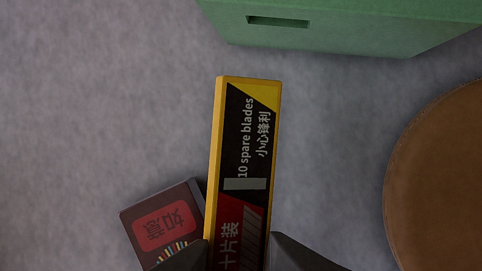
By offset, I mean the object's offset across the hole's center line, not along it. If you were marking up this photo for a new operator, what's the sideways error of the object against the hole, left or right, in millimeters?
Left, 6.0 mm
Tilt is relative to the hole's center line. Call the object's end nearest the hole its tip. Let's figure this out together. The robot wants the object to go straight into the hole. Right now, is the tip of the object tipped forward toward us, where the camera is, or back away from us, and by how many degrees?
Forward toward us, 3.5 degrees.
